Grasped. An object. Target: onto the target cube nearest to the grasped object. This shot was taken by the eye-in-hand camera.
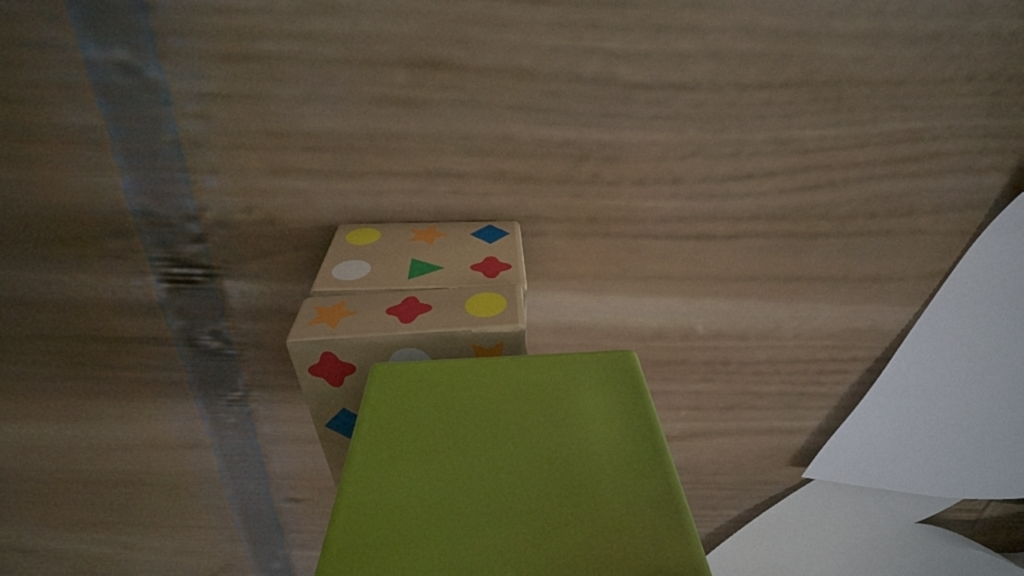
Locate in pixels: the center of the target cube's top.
[421, 419]

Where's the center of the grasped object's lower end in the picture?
[509, 446]

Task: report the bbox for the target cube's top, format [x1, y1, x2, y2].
[281, 325, 533, 495]

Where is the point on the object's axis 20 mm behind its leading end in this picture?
[511, 518]

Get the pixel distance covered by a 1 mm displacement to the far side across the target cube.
2.8

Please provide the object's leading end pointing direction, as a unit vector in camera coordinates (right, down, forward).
[-0.03, -0.53, 0.85]

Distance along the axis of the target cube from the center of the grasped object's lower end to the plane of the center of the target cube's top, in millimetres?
9 mm

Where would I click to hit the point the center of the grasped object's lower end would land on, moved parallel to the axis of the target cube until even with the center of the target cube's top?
[507, 417]

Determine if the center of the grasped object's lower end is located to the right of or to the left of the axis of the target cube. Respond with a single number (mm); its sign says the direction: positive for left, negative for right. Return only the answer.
-22

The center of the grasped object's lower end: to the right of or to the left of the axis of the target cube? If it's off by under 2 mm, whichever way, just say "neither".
right

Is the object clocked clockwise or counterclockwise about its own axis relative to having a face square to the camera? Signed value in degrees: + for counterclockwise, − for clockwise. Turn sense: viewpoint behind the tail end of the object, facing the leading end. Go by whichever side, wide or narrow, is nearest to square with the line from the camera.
1

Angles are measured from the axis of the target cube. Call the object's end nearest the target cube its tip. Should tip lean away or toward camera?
toward
